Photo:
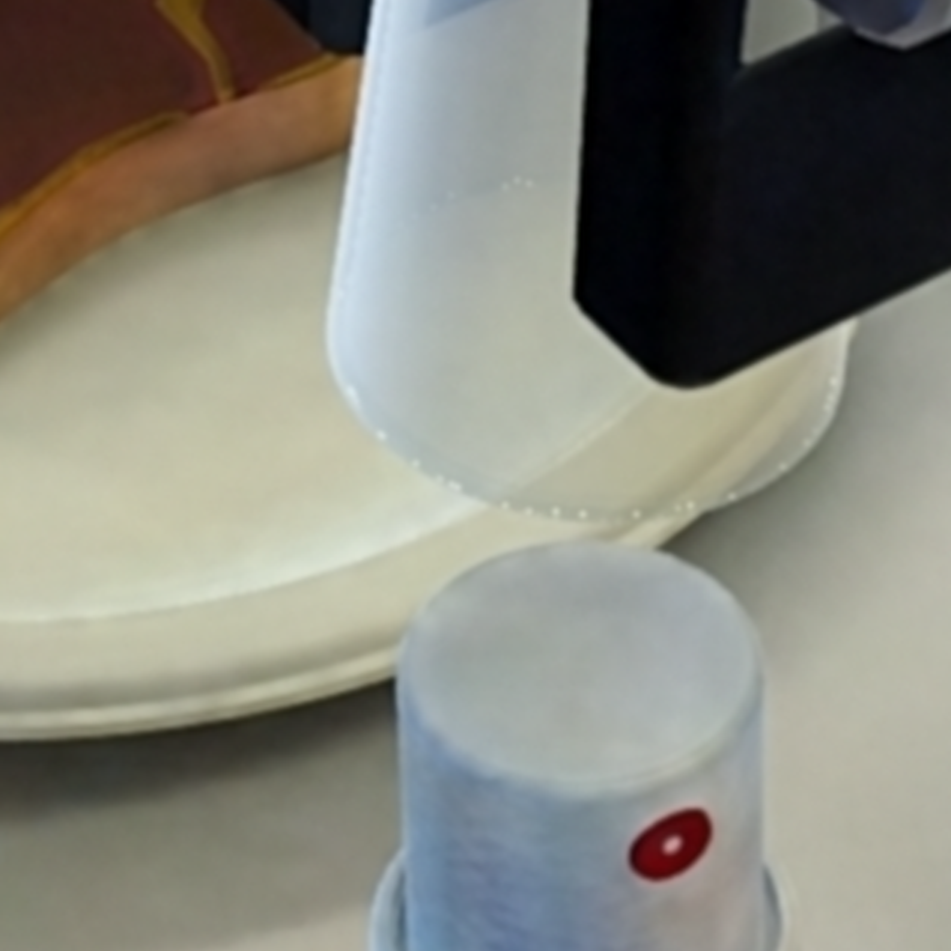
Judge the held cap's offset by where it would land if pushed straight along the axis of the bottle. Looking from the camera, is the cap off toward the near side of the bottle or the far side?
Far side
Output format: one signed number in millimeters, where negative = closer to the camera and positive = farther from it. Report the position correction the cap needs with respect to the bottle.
-12.3
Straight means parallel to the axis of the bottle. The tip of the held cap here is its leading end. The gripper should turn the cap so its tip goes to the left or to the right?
So the tip goes to the right.
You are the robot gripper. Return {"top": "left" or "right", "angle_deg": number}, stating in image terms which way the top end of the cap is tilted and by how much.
{"top": "right", "angle_deg": 5}
